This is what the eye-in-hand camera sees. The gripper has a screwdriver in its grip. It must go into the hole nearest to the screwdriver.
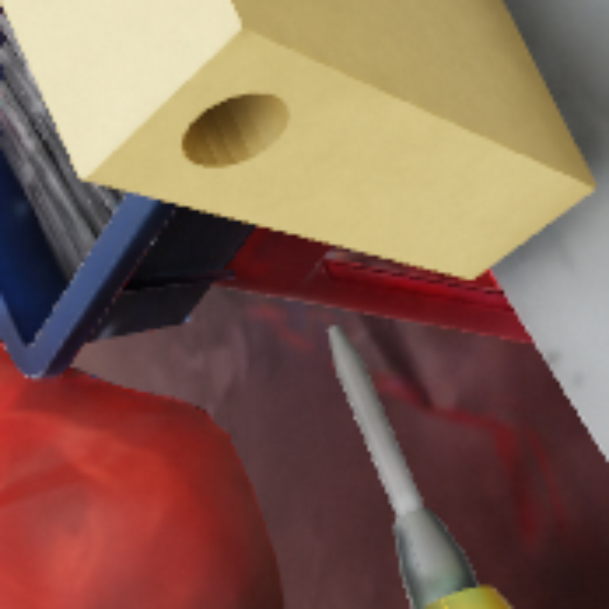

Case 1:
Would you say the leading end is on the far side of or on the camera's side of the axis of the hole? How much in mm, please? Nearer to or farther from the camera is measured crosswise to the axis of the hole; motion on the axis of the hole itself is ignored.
Camera's side, 4.0 mm
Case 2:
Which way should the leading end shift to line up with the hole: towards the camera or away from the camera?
Away
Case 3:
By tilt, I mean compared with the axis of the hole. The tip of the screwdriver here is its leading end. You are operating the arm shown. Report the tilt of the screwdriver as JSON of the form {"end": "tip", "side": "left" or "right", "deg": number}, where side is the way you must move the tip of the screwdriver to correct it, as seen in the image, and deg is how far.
{"end": "tip", "side": "left", "deg": 2.3}
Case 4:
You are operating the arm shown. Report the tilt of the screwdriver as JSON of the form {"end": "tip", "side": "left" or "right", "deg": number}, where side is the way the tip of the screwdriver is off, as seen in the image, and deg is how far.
{"end": "tip", "side": "right", "deg": 2.3}
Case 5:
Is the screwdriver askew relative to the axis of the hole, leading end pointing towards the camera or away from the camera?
Away
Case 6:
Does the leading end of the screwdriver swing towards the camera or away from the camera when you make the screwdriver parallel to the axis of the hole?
Towards
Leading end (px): (334, 328)
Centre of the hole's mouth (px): (236, 131)
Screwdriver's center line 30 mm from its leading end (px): (425, 546)
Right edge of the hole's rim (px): (288, 107)
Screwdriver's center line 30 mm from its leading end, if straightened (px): (437, 548)
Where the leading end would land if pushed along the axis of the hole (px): (233, 113)
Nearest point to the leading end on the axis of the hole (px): (334, 342)
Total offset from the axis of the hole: 4.0 mm
